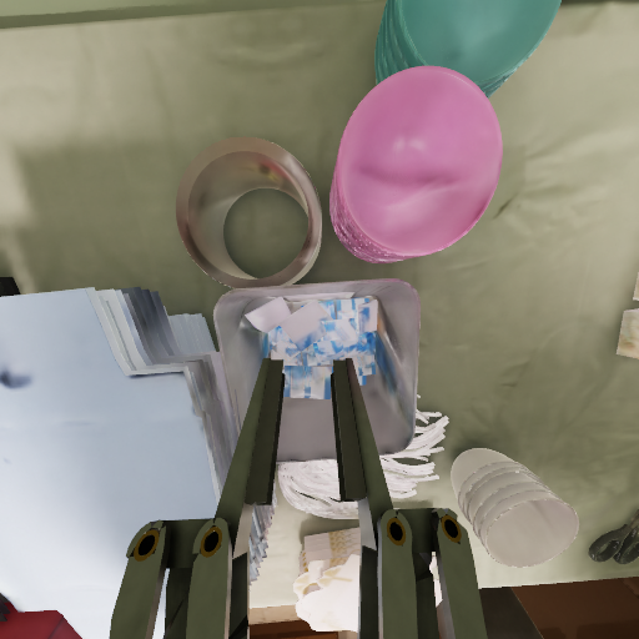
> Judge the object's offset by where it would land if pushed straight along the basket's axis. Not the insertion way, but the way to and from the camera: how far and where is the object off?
3.0 mm too close to the camera
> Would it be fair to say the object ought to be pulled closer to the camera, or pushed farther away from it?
pushed
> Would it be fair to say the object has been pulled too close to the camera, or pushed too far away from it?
pulled
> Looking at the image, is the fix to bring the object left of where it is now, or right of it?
The fix is to bring it right.
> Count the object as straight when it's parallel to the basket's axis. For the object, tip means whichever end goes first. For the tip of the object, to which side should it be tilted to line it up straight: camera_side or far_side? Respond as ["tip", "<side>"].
["tip", "camera_side"]
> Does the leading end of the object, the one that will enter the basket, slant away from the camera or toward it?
away
